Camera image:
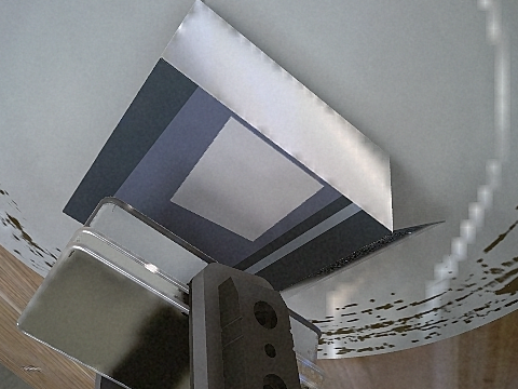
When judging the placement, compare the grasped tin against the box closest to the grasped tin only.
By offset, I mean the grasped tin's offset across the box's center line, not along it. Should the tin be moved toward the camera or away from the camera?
toward the camera
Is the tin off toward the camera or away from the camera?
away from the camera
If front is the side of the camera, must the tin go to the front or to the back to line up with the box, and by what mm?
To the front, 8.9 mm.
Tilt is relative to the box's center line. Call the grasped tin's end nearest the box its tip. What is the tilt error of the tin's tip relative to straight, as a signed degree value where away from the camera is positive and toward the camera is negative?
+5°
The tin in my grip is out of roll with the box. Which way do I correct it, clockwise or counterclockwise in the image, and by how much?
Clockwise, by 2°.
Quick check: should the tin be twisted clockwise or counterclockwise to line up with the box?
clockwise
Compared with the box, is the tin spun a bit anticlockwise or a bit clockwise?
anticlockwise
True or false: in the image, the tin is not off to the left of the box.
False
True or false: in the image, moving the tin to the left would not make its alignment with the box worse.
False
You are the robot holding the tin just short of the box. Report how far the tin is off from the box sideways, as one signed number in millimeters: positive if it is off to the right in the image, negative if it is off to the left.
-1.0 mm
